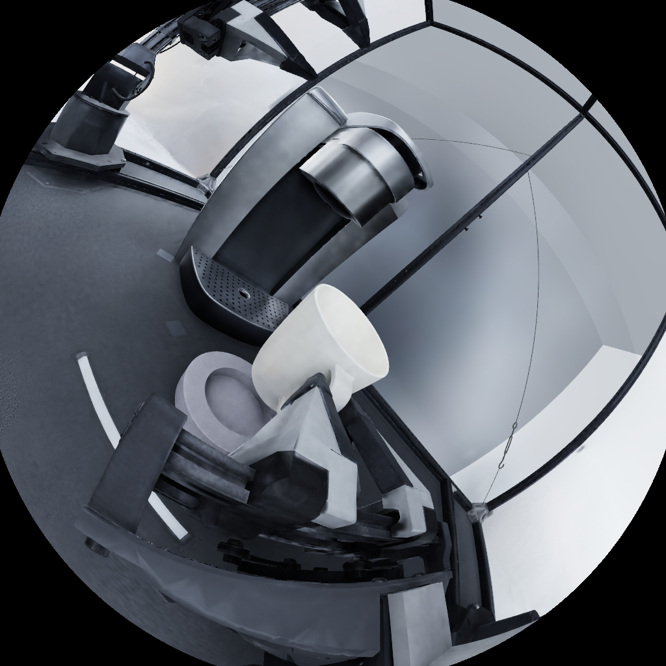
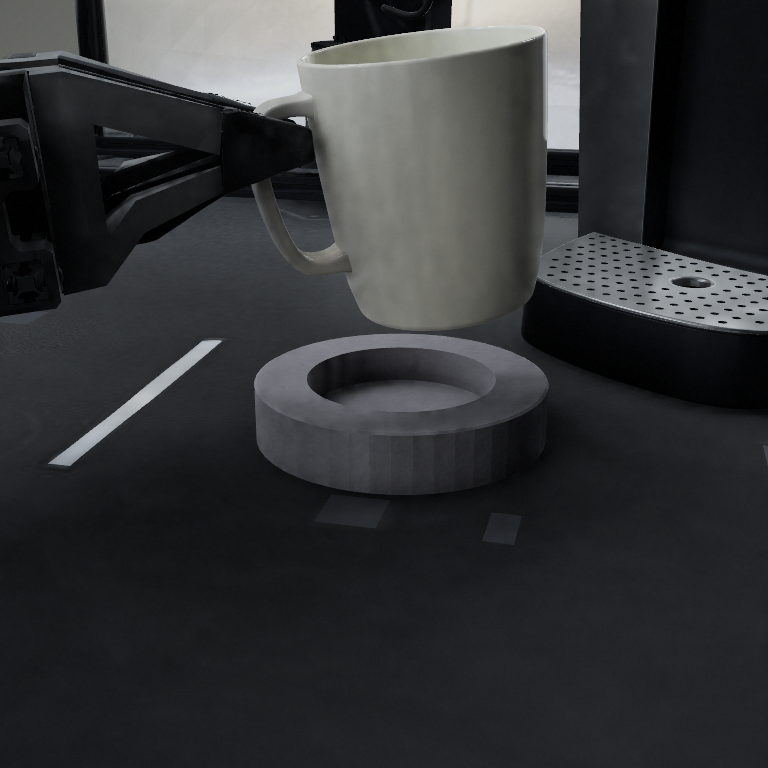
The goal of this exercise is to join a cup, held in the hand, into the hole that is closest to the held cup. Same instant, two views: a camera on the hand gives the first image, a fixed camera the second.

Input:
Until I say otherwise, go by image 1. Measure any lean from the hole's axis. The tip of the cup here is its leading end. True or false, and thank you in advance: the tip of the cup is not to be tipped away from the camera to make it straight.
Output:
True

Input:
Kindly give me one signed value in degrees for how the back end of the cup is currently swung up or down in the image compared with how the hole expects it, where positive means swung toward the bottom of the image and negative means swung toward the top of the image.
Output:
+4°

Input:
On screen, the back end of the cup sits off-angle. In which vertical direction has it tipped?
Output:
Down

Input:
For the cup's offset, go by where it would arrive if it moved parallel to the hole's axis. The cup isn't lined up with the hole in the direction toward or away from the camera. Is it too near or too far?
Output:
Too far

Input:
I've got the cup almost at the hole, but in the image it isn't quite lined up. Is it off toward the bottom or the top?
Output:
bottom

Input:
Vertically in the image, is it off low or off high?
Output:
Low
